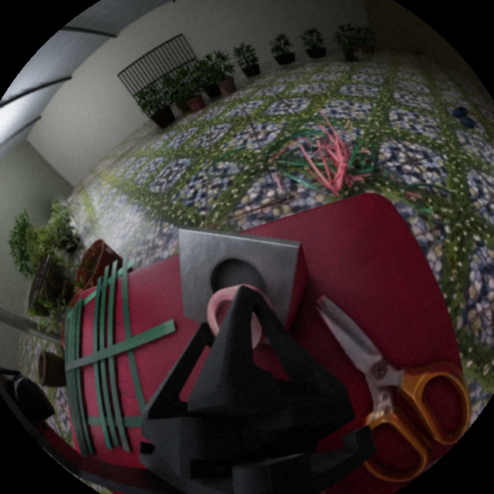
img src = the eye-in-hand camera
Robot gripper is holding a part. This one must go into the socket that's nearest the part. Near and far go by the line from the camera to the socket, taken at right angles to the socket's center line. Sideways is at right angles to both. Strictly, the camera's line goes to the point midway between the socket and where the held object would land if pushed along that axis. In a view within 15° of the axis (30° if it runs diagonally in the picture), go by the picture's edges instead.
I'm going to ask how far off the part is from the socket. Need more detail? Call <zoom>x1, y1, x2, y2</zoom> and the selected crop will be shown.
<zoom>160, 210, 330, 380</zoom>
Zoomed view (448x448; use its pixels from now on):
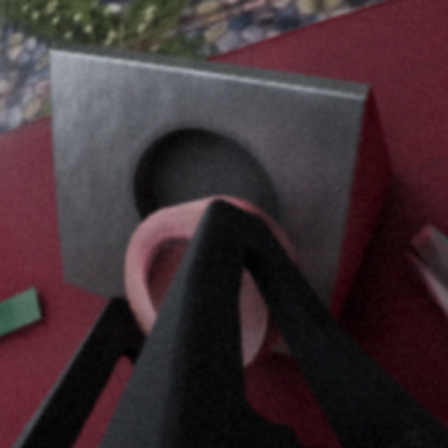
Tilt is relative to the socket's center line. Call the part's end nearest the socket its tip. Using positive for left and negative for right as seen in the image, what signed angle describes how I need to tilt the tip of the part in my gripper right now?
18.7°
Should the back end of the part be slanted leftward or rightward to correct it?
It should be slanted rightward.
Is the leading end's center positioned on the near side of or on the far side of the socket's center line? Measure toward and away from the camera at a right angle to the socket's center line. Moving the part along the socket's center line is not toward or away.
far side
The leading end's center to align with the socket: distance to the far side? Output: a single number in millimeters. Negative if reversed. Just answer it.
-3.7
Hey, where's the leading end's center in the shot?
[229, 276]
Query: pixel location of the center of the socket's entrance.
[202, 204]
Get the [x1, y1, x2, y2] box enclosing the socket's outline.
[133, 128, 279, 272]
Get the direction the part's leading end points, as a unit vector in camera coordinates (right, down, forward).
[0.56, 0.01, 0.83]
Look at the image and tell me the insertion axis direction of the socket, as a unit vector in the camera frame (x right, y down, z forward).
[0.35, -0.24, 0.90]
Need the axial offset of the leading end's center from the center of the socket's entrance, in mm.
13.5 mm
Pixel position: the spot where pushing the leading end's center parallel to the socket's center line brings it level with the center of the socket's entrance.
[246, 252]
